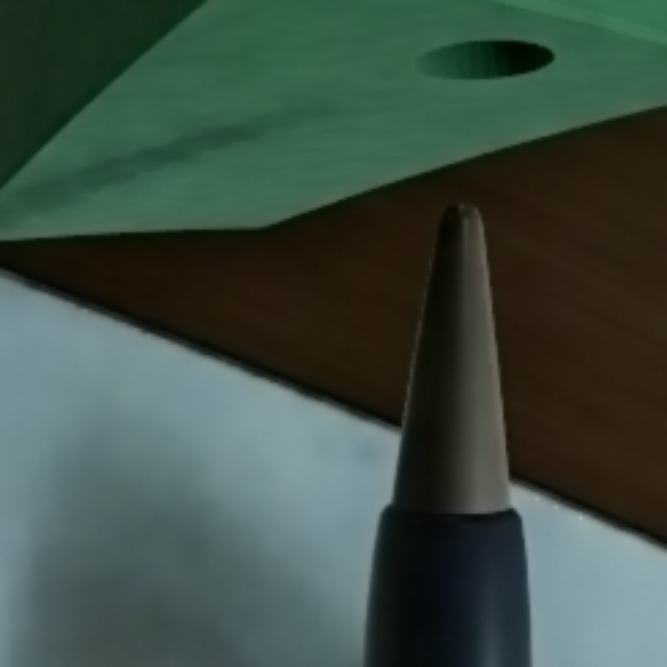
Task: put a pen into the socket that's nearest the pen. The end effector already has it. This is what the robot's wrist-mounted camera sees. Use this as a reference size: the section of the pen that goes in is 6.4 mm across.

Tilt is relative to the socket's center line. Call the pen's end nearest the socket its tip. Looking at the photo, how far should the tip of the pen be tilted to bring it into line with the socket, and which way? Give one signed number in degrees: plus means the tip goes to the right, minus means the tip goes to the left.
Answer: -7°
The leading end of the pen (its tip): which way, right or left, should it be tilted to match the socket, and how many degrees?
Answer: Left, 7°
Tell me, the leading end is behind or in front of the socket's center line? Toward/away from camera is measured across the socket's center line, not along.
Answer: behind
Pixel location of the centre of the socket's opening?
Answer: (484, 61)
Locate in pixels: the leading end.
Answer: (461, 203)
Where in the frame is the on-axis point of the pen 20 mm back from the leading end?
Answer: (444, 566)
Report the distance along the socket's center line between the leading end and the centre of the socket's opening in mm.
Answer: 7.3 mm
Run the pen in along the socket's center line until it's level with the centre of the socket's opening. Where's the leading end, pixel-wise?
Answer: (454, 75)
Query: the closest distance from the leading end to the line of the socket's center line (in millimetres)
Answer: 3.0 mm
